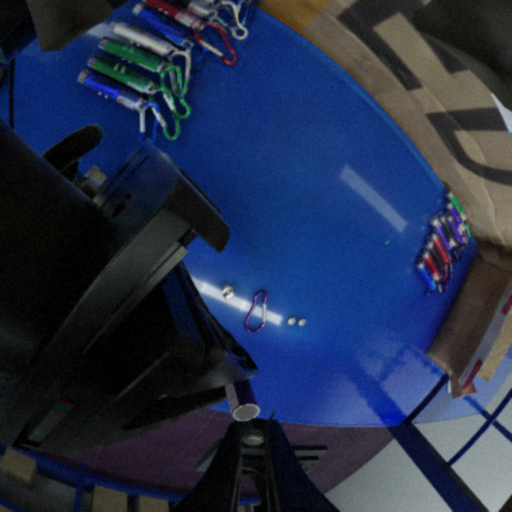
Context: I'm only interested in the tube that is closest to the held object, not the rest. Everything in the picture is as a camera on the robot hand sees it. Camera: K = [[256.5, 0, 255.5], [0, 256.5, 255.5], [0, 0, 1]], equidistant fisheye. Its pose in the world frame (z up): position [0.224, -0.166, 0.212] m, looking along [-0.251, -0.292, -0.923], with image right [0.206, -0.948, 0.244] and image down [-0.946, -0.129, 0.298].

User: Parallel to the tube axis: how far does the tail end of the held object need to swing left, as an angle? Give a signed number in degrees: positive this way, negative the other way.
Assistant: -14
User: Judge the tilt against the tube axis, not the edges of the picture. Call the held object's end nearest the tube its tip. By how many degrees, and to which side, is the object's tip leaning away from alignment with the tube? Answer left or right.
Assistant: 14 degrees, right
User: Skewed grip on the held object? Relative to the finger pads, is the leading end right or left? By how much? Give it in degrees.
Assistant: 0°
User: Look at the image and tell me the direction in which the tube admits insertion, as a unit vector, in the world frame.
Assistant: [0.00, 0.00, -1.00]
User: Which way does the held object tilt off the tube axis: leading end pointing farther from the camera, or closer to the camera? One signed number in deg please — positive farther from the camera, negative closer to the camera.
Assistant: 4
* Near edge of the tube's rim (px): [244, 405]
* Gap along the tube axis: 13.2 mm
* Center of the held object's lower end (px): [253, 434]
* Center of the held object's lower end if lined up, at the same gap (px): [253, 436]
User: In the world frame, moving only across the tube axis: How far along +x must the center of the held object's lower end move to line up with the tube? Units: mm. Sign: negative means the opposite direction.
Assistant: -1.5
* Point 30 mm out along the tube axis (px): [264, 470]
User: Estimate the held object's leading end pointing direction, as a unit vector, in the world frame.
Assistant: [0.01, -0.25, -0.97]
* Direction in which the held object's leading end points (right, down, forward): [0.01, -0.27, 0.96]
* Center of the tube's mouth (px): [246, 412]
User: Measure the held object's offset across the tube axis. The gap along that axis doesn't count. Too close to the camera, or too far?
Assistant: Too close.
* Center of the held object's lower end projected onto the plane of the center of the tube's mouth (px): [246, 410]
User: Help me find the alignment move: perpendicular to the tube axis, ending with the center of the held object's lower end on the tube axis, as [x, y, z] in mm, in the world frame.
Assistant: [-1.5, -0.3, 0.0]
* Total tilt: 15°
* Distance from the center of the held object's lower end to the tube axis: 1.5 mm
